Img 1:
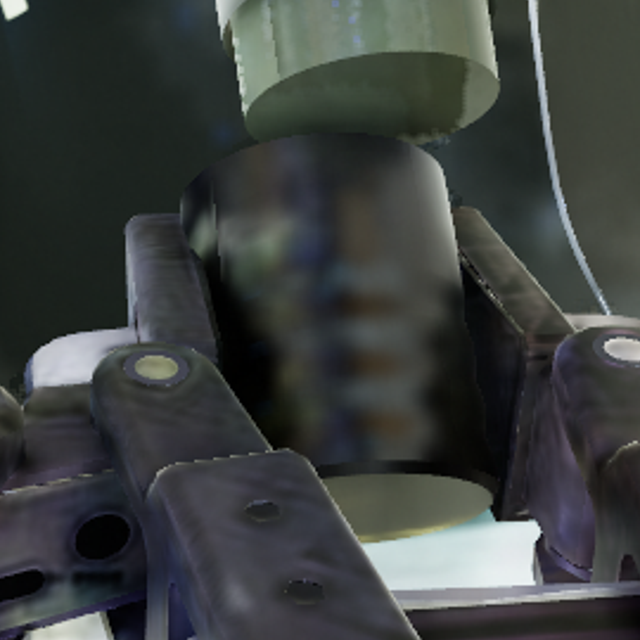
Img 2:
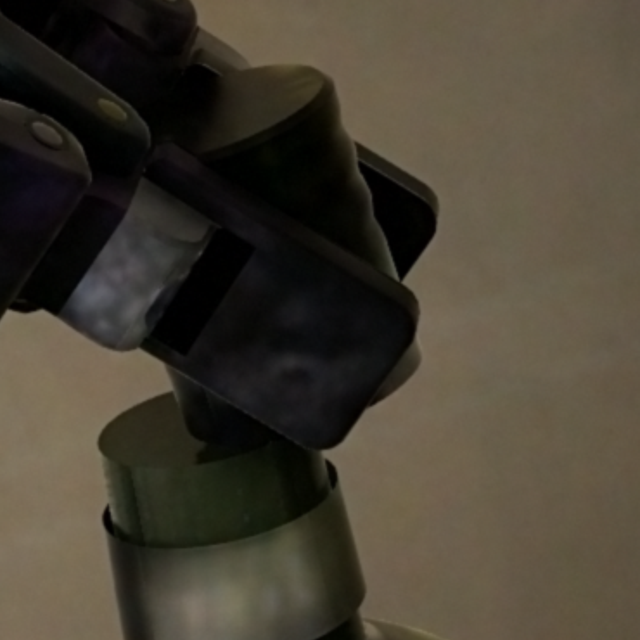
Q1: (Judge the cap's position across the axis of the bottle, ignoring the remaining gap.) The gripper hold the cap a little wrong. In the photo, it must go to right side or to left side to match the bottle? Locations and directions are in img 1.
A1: Right side

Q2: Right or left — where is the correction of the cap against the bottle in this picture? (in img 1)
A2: Right

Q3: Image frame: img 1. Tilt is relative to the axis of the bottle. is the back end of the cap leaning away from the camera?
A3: no

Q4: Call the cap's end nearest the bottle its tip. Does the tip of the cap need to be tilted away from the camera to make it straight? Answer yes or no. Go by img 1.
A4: no

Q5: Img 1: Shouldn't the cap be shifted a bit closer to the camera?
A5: Yes
